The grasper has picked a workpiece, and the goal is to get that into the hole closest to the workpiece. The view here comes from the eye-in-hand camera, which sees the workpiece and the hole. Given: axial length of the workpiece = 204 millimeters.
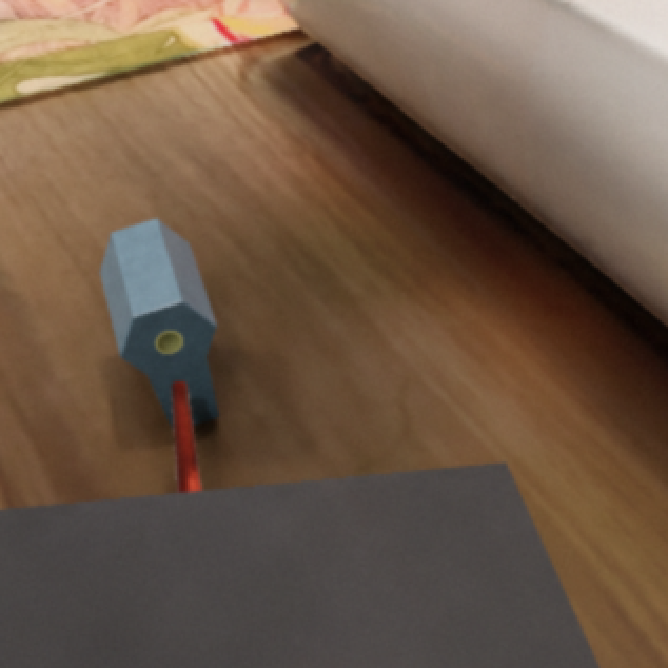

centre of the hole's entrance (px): (169, 342)
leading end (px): (179, 384)
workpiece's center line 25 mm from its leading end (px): (186, 469)
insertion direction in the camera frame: [-0.20, -0.56, 0.80]
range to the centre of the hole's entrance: 31.1 cm
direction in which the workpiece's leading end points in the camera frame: [-0.08, -0.61, 0.79]
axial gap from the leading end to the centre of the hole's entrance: 9.9 mm
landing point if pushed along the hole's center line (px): (170, 355)
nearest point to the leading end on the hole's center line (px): (177, 371)
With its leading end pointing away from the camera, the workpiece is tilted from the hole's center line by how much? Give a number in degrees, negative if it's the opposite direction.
-0.8
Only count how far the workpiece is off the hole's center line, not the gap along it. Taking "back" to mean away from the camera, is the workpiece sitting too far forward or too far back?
too far back
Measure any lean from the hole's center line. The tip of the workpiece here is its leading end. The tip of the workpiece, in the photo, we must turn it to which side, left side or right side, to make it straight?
left
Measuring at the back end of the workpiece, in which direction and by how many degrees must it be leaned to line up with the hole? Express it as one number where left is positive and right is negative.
-7.5°
